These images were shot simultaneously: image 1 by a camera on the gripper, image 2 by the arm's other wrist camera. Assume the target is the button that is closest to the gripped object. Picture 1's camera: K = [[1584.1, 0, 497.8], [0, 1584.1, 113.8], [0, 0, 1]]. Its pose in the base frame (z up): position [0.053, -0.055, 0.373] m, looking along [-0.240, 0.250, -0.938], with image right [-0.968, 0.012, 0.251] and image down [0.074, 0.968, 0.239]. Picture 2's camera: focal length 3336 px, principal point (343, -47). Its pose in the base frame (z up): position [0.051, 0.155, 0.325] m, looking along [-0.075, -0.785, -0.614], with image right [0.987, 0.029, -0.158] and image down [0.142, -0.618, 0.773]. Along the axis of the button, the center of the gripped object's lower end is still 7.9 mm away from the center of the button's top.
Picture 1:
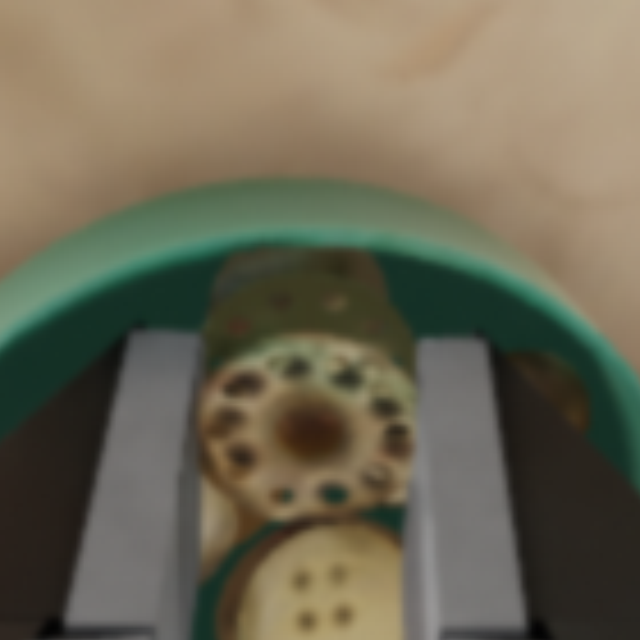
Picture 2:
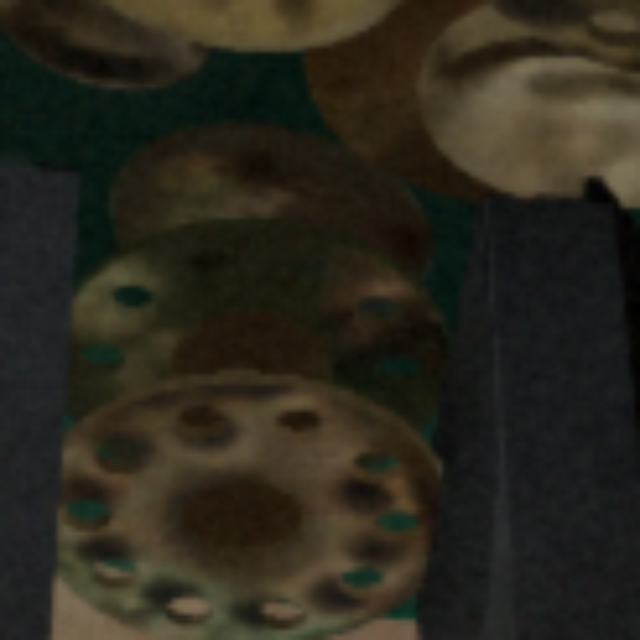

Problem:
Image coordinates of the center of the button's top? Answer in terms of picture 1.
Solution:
(300, 314)

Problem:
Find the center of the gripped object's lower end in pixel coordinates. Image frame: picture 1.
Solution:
(307, 362)

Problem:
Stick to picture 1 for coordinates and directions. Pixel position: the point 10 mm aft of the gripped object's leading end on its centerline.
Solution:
(304, 429)

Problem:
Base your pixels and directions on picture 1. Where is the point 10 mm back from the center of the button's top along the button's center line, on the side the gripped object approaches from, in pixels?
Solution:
(315, 352)

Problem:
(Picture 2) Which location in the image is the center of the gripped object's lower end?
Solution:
(251, 354)

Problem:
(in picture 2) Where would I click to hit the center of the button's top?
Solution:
(267, 247)

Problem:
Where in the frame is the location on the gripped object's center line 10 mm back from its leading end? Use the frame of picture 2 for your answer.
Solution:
(250, 501)

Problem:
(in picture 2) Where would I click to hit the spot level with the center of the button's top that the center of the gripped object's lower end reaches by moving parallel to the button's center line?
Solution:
(276, 230)

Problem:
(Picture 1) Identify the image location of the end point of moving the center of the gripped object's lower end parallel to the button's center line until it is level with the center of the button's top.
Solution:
(296, 332)

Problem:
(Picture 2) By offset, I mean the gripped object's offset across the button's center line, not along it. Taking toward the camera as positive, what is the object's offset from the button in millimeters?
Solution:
2 mm

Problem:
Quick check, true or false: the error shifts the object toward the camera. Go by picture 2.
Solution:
True

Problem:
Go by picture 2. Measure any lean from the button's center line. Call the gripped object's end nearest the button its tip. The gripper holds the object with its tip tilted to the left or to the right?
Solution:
The tip is tilted to the left.

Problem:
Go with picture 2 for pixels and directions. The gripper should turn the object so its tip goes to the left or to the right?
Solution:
So the tip goes to the right.

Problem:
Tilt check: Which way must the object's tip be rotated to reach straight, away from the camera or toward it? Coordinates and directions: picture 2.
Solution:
The tip must be rotated 13° toward the camera.

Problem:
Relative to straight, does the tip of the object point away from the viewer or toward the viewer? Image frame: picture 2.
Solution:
away
